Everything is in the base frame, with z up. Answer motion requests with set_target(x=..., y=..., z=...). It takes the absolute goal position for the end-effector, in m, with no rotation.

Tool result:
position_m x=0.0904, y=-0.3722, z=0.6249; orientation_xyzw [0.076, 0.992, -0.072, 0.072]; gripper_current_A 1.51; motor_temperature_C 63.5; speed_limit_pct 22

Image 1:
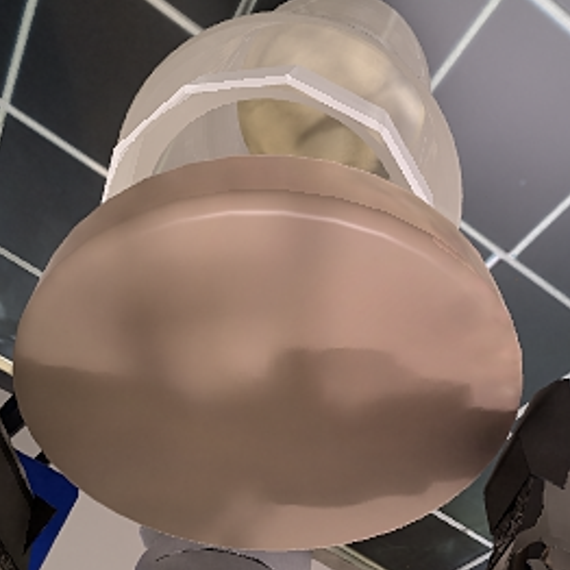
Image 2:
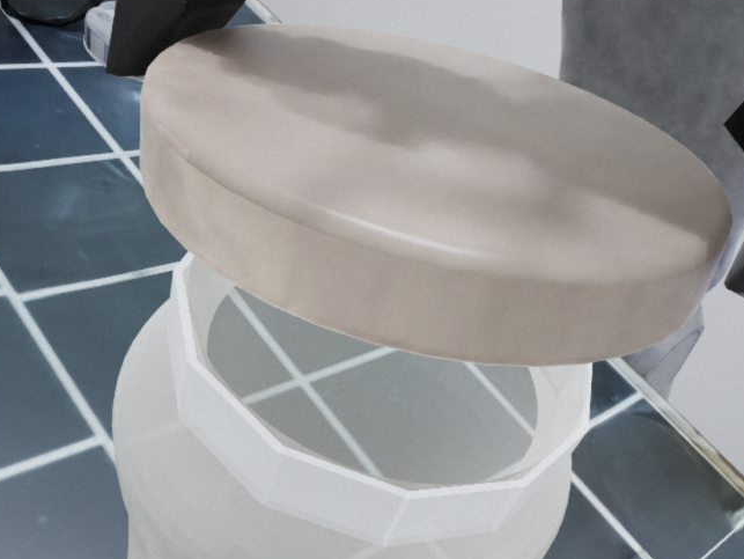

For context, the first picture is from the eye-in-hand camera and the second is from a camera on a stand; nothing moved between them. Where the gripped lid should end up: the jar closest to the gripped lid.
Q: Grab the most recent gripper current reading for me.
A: 1.51 A
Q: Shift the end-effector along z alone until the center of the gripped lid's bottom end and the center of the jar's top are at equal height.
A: set_target(x=0.0904, y=-0.3722, z=0.6147)
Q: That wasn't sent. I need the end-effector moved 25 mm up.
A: set_target(x=0.0904, y=-0.3722, z=0.6499)
